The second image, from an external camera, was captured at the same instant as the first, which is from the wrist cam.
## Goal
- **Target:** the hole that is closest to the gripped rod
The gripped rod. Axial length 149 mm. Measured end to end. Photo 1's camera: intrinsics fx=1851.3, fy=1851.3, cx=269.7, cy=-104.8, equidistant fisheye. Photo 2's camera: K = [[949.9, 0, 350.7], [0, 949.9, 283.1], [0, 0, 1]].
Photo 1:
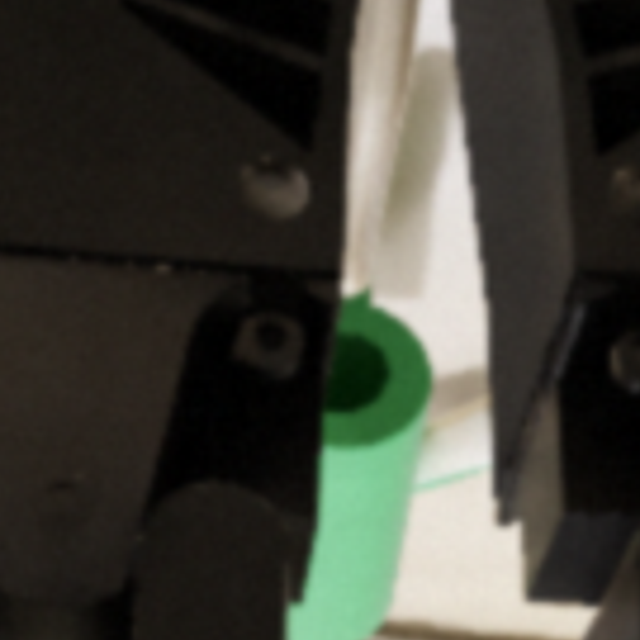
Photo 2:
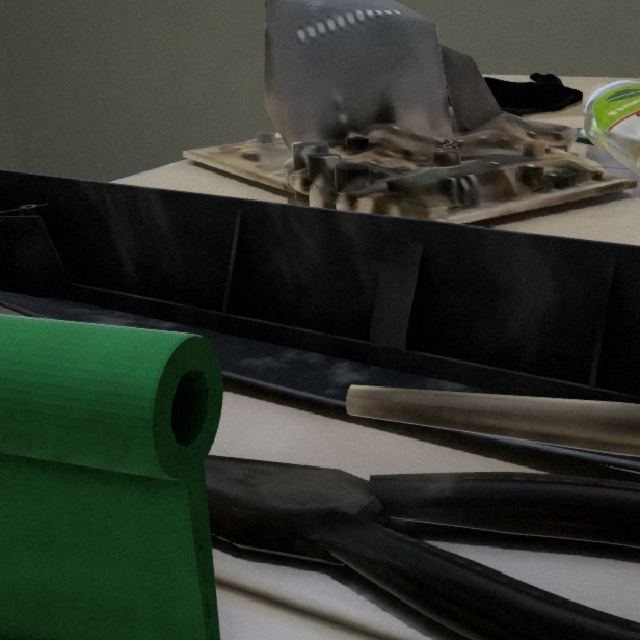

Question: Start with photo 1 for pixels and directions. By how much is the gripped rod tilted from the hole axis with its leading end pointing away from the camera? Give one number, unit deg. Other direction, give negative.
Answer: 1
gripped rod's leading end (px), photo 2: x=350, y=399
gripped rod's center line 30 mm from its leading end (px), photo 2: x=566, y=422
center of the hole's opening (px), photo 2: x=190, y=407

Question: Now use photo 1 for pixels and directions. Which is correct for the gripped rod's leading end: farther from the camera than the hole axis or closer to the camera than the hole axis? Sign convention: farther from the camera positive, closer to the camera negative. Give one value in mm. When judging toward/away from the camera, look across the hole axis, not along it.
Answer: -4.2

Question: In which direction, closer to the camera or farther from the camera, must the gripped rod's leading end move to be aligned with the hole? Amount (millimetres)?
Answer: farther, 4.2 mm
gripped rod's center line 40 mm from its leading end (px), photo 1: x=382, y=42
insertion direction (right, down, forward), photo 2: [-0.94, -0.07, 0.33]

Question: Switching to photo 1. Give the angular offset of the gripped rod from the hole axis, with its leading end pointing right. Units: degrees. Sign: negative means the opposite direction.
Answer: -1
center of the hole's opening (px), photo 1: x=342, y=372
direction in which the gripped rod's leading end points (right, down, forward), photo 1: [-0.04, 0.71, 0.70]
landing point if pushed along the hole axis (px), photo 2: x=189, y=380
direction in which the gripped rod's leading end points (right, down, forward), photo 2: [-0.93, -0.06, 0.36]
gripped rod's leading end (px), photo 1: x=349, y=280
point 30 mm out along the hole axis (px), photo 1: x=357, y=226
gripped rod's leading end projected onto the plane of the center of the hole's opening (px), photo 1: x=337, y=401
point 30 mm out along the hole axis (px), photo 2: x=379, y=431
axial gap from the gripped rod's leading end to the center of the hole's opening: 25.7 mm
